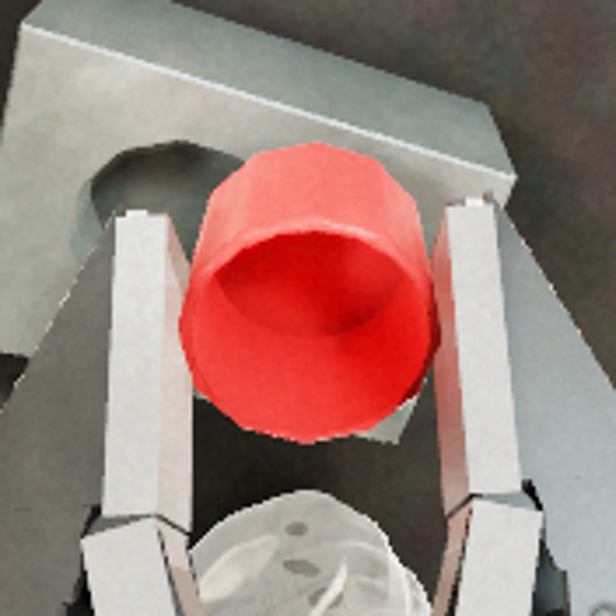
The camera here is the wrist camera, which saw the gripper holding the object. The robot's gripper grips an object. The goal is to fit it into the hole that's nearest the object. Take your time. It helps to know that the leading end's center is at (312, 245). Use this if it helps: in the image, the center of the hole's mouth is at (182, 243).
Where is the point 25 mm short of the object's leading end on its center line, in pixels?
(312, 323)

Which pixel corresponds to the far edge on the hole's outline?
(171, 335)

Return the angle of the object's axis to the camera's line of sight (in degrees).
26 deg

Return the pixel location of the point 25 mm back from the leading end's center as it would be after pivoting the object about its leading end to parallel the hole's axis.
(310, 331)

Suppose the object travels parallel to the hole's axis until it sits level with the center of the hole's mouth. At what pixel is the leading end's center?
(312, 224)

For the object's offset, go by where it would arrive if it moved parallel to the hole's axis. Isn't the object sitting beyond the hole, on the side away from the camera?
No

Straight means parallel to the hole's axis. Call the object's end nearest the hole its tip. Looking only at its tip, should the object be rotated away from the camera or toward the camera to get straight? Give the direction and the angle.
Toward the camera, 3°
